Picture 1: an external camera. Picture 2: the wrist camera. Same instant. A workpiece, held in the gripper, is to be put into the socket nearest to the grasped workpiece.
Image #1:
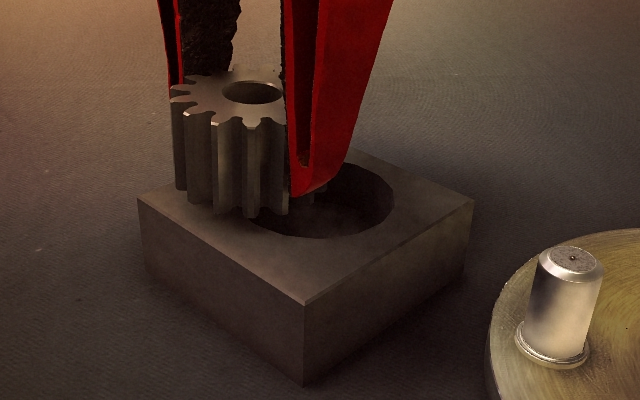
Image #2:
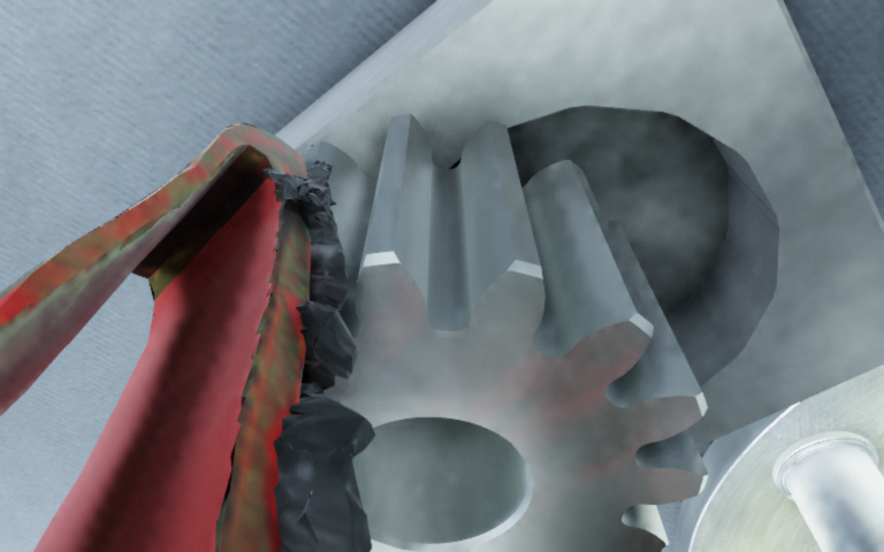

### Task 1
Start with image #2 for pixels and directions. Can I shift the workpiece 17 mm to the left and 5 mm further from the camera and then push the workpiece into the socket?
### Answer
No. That move goes the wrong way. Move the workpiece 17 mm to the right and 5 mm further from the camera. Then push it straight in.
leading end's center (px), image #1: (252, 178)
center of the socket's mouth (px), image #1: (314, 194)
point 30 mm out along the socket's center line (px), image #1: (318, 94)
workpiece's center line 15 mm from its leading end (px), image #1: (252, 129)
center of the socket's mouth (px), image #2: (581, 293)
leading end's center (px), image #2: (433, 297)
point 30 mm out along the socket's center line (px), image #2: (645, 504)
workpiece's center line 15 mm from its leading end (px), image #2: (432, 392)
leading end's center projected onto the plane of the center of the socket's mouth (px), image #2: (435, 275)
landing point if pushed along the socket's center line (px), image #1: (252, 193)
